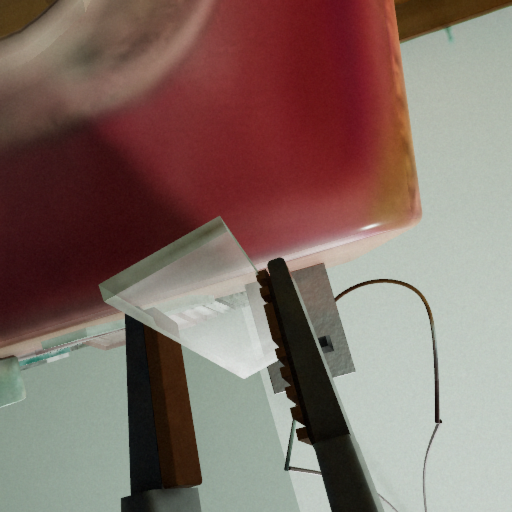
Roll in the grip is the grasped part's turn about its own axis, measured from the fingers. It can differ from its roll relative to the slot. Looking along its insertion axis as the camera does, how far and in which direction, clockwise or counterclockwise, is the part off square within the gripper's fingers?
It's 12° counterclockwise off square in the fingers.

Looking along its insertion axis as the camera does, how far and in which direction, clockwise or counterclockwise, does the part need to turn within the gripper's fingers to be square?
It needs to turn 12° clockwise in the fingers.

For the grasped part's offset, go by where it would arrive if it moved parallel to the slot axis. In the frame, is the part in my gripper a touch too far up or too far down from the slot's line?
up

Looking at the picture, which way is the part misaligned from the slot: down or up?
Up

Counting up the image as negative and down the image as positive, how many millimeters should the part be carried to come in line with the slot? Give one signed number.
+9.1 mm

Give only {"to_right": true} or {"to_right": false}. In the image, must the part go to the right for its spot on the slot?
{"to_right": true}

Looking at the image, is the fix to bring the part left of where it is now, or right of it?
The fix is to bring it right.

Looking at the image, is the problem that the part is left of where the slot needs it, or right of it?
It's left of it.

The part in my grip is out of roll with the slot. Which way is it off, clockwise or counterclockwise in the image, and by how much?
Counterclockwise, by 13°.

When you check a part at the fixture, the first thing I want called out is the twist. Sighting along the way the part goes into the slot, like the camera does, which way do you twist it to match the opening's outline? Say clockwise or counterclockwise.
clockwise

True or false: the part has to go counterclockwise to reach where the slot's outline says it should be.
False.

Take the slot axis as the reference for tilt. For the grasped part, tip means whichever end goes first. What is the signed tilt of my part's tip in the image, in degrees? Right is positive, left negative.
13°

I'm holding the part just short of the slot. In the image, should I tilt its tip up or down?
Up

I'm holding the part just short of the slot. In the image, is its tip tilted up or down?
Down
